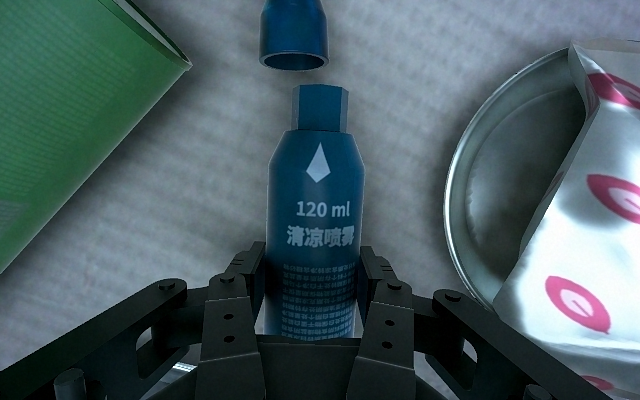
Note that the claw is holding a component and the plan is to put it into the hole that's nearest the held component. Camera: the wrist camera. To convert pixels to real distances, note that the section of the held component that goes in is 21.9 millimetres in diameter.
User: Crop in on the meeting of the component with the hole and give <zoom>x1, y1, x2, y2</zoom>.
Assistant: <zoom>180, 50, 430, 300</zoom>
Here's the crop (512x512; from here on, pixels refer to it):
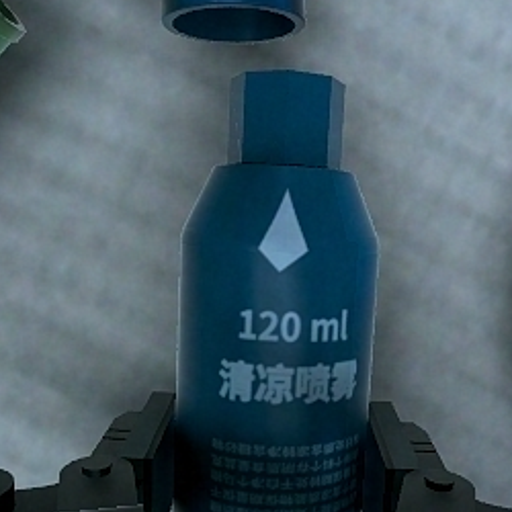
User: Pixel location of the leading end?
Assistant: [288, 81]
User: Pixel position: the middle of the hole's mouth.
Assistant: [234, 26]
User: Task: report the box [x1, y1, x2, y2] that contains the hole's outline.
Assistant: [173, 7, 294, 41]
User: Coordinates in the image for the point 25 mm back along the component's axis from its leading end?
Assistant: [282, 204]
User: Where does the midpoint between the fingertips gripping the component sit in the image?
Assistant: [270, 443]
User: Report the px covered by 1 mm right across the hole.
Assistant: 4.9
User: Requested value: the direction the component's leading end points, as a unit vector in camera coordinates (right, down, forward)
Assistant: [0.05, -0.99, -0.14]
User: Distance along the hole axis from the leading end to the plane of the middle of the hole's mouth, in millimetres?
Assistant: 11.0 mm
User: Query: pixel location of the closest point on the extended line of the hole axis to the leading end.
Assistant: [234, 82]
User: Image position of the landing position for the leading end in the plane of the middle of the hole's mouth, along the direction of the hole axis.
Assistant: [287, 26]
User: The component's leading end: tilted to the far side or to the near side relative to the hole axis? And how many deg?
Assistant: 0°
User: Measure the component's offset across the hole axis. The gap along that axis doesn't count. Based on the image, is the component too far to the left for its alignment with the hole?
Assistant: No
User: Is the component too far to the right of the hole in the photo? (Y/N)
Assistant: Y
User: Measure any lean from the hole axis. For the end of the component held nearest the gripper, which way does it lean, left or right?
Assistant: left
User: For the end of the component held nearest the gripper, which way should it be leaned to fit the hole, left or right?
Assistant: right
